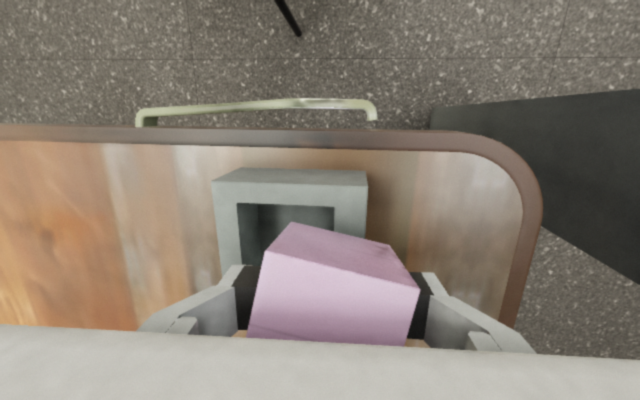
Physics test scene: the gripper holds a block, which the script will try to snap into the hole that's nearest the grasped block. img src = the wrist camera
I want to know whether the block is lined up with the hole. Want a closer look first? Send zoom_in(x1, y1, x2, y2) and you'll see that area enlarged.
zoom_in(130, 40, 490, 400)
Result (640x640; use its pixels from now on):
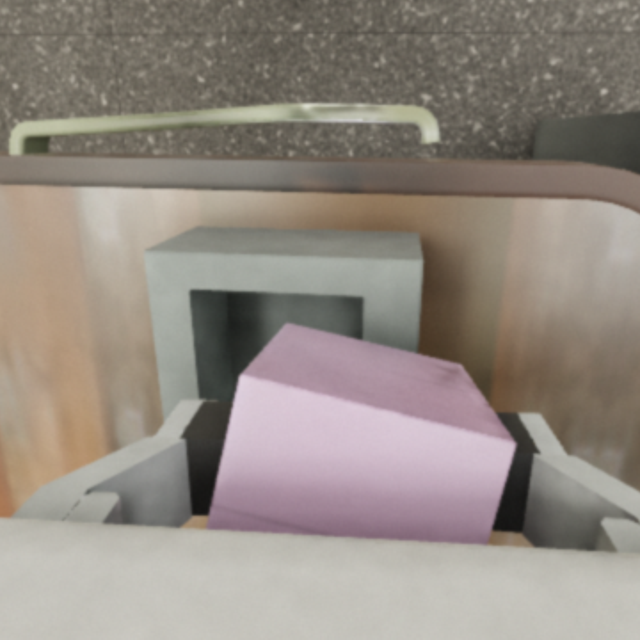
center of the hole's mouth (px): x=277, y=373
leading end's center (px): x=352, y=427
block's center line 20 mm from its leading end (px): x=350, y=461
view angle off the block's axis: 23°
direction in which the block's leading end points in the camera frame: [0.06, -0.10, 0.99]
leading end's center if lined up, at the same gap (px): x=268, y=390
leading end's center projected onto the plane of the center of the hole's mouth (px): x=355, y=408
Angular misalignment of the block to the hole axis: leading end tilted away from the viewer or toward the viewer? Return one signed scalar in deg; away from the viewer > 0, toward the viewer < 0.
+12
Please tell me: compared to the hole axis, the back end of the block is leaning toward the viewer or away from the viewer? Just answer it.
toward
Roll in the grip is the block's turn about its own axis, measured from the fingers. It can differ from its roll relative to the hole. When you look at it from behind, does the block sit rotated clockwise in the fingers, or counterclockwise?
clockwise
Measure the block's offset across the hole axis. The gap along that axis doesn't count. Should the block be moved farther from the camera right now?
No
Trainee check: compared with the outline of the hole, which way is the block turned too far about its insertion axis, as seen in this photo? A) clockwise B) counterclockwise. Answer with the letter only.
A
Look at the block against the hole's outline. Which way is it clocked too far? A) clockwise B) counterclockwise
A
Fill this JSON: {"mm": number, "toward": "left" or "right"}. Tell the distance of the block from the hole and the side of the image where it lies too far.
{"mm": 25, "toward": "right"}
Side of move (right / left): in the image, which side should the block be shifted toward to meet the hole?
Left
